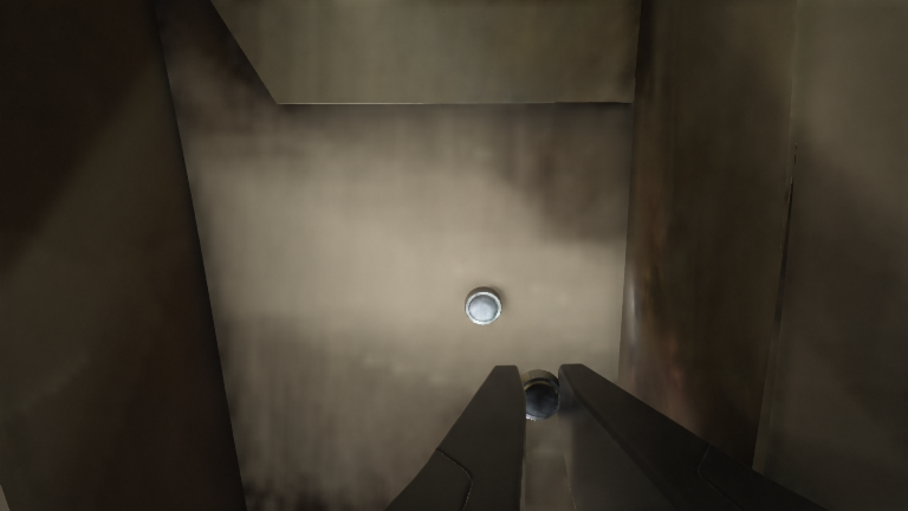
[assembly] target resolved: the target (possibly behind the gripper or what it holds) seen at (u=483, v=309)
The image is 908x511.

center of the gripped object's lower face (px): (536, 390)
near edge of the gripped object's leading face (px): (534, 368)
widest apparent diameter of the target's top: 37 px
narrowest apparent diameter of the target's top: 34 px
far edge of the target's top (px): (485, 326)
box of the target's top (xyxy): [465, 292, 501, 326]
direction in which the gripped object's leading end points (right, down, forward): [0.01, -0.26, 0.97]
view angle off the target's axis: 24 degrees
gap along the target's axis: 34 mm
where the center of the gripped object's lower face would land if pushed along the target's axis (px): (522, 311)
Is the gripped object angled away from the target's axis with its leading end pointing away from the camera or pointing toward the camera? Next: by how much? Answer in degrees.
away, 4 degrees
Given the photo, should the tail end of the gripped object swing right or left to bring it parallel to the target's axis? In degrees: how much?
left, 2 degrees
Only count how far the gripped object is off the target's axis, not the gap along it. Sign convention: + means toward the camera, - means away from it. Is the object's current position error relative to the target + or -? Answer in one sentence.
The error is -.
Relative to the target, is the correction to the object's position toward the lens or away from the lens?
Toward the lens
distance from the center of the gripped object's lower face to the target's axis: 9 mm
